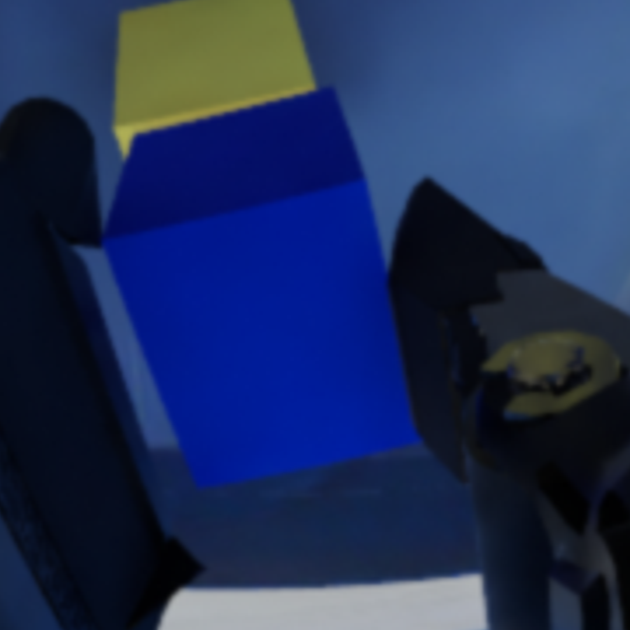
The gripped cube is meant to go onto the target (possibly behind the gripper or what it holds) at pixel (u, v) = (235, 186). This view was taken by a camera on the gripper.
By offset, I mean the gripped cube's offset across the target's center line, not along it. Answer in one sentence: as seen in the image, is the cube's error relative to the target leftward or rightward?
Its error is rightward.
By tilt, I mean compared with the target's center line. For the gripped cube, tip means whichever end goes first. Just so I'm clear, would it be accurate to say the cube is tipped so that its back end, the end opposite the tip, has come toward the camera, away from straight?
Yes
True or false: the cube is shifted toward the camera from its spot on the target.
False
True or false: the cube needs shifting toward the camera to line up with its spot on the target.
True
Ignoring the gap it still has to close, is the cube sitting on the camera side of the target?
No
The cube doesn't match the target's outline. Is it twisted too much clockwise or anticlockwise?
anticlockwise
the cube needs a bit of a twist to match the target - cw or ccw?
cw
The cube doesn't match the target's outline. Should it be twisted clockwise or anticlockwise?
clockwise
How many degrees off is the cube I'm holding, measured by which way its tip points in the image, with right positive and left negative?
2°
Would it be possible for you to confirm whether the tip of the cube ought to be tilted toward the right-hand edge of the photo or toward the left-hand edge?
It ought to be tilted toward the left-hand edge.
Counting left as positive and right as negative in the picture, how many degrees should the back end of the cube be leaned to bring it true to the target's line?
-2°
